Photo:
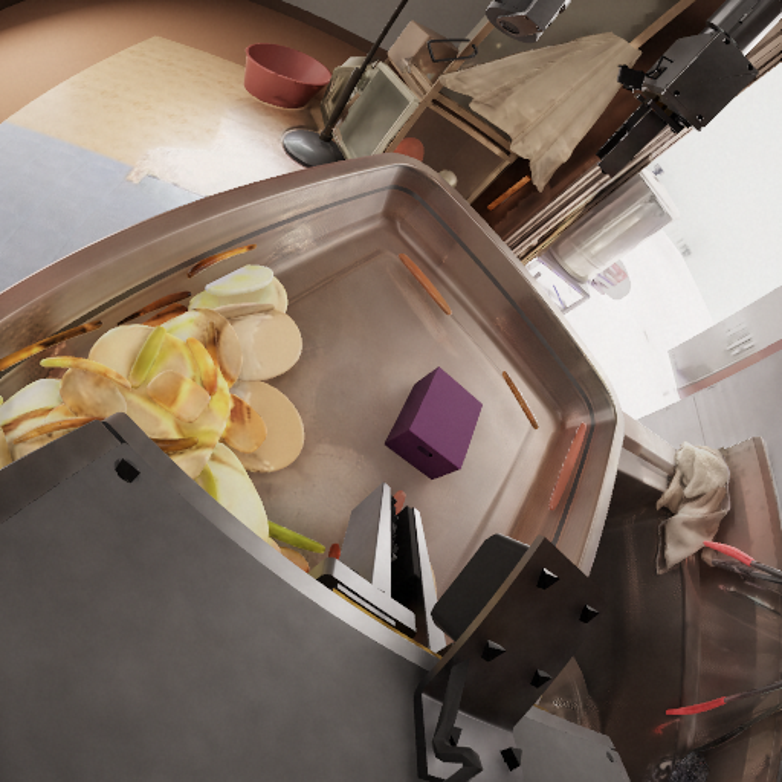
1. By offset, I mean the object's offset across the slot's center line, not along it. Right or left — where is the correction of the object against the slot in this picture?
Right
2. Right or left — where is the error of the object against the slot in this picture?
Left
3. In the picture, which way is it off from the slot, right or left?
left
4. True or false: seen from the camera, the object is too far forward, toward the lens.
False
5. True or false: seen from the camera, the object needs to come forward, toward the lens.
True
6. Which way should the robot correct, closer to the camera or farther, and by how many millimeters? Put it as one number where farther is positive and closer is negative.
-4.9 mm
